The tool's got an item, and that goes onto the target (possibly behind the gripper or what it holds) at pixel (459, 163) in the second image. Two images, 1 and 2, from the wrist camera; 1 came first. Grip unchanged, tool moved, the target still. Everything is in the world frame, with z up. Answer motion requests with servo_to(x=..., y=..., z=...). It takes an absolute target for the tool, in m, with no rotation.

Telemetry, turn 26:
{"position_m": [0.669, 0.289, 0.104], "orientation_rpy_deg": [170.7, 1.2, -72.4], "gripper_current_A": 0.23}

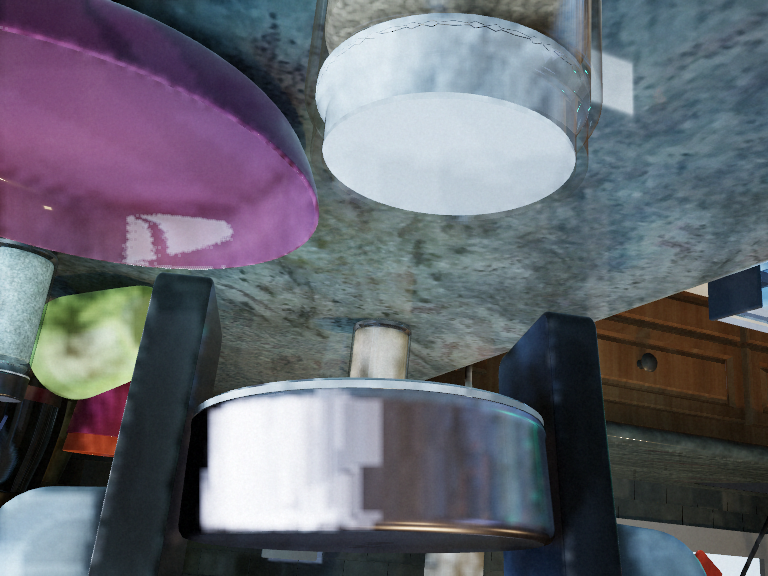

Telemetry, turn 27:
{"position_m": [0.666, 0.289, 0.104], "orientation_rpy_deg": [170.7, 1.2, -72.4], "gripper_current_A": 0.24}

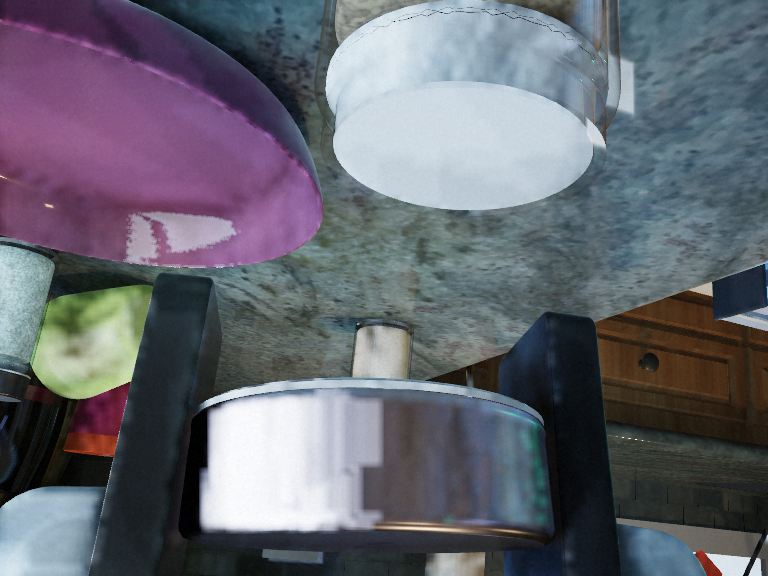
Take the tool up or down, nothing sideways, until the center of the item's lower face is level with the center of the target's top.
servo_to(x=0.666, y=0.289, z=0.066)
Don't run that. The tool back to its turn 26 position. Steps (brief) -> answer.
Now at [0.666, 0.289, 0.104]
Move by [0.003, 0.000, 0.000]
x: 0.666 + 0.003 = 0.669
y: 0.289 + 0.000 = 0.289
z: 0.104 + 0.000 = 0.104
Answer: servo_to(x=0.669, y=0.289, z=0.104)
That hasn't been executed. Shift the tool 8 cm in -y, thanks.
servo_to(x=0.666, y=0.209, z=0.104)
